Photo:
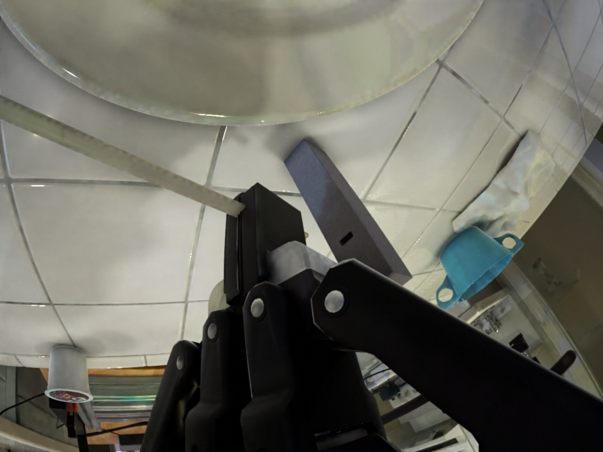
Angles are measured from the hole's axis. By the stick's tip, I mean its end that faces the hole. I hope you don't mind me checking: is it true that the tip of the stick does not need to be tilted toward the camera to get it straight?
No
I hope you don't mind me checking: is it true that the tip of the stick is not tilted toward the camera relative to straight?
Yes
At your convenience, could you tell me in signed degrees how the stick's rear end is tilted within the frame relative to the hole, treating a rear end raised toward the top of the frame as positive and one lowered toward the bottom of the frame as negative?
+3°
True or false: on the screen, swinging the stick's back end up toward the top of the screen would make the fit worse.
True
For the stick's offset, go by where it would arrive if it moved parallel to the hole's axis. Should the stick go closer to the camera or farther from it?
Closer
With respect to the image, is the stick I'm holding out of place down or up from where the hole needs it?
down
